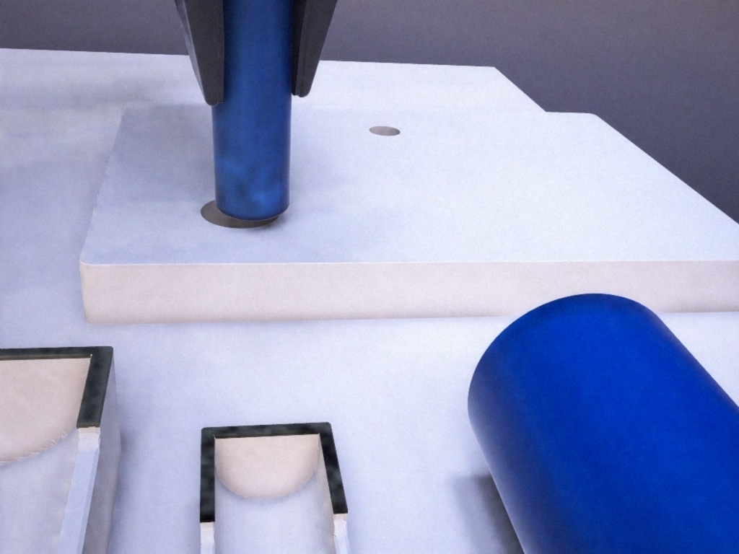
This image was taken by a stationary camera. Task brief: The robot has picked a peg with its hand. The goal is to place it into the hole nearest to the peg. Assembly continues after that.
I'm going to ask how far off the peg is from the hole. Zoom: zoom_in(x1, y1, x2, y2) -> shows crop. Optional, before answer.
zoom_in(60, 0, 470, 410)
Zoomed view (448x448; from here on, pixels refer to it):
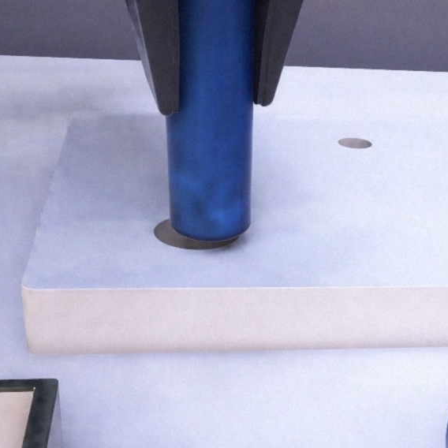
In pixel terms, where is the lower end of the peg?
[210, 221]
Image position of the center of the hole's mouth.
[197, 231]
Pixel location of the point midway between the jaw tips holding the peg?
[205, 92]
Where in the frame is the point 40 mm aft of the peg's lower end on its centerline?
[208, 21]
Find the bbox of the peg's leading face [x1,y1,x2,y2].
[169, 201, 251, 243]
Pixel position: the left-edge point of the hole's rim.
[153, 230]
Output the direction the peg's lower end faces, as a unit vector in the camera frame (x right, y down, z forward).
[-0.07, 0.81, 0.59]
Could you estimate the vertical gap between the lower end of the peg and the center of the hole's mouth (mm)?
3.8 mm
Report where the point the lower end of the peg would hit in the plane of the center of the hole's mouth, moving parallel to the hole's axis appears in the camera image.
[210, 239]
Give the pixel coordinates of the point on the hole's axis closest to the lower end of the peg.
[197, 213]
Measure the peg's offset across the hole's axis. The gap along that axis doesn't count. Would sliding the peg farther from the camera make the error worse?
No
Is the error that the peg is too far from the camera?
No
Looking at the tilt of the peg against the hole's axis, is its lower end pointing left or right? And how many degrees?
Right, 1°
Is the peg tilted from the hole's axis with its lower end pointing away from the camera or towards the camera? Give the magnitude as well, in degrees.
Away, 8°
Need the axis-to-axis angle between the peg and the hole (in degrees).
8°
